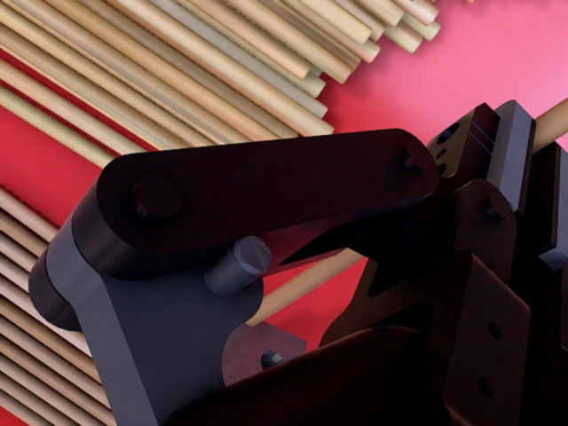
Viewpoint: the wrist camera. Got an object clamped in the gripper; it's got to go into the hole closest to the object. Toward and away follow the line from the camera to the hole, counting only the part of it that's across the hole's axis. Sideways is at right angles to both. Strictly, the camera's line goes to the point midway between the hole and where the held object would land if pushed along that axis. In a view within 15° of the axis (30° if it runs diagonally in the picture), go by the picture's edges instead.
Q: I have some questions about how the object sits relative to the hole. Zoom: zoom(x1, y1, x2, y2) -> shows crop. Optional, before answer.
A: zoom(160, 220, 350, 410)
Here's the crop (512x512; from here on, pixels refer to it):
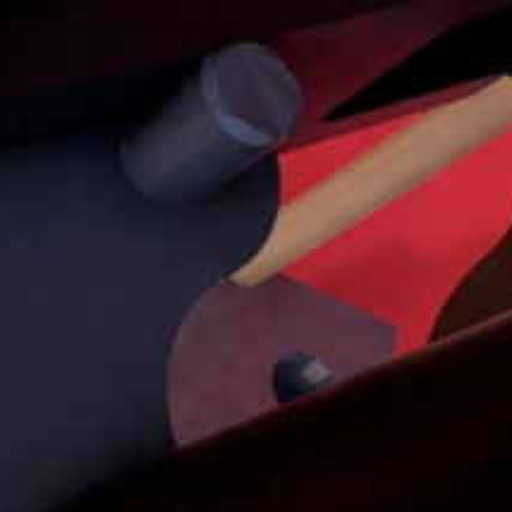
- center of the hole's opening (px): (303, 387)
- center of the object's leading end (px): (241, 263)
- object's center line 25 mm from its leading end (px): (348, 195)
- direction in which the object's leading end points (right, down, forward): [-0.57, 0.46, 0.68]
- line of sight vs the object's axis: 39 degrees
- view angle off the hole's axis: 39 degrees
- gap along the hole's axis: 3 mm
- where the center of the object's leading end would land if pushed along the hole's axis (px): (232, 271)
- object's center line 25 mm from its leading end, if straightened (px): (340, 181)
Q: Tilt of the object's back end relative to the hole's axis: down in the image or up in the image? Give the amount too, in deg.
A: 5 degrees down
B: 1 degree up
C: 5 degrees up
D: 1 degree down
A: A
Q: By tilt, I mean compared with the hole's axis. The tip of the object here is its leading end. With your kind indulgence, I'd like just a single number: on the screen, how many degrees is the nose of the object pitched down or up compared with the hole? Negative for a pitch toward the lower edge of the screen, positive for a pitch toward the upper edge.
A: +5°
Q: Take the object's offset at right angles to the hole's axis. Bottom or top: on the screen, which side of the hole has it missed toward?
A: top
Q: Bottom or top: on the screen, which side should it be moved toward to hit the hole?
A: bottom
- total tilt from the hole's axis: 5 degrees
